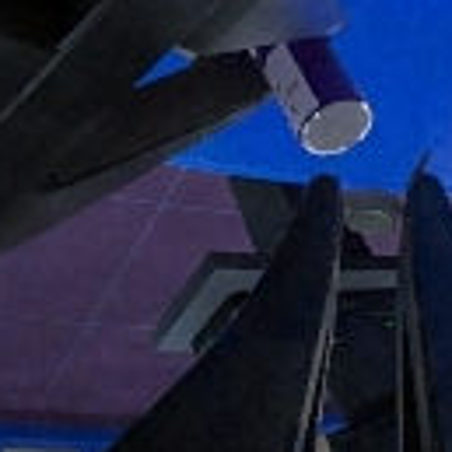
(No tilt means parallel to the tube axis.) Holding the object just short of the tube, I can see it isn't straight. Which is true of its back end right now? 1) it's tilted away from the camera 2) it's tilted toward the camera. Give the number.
2
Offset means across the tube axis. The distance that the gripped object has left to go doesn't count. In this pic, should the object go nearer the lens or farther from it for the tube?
Nearer
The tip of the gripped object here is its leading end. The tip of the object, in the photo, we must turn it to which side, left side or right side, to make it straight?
left
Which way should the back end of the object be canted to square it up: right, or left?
It should be canted right.
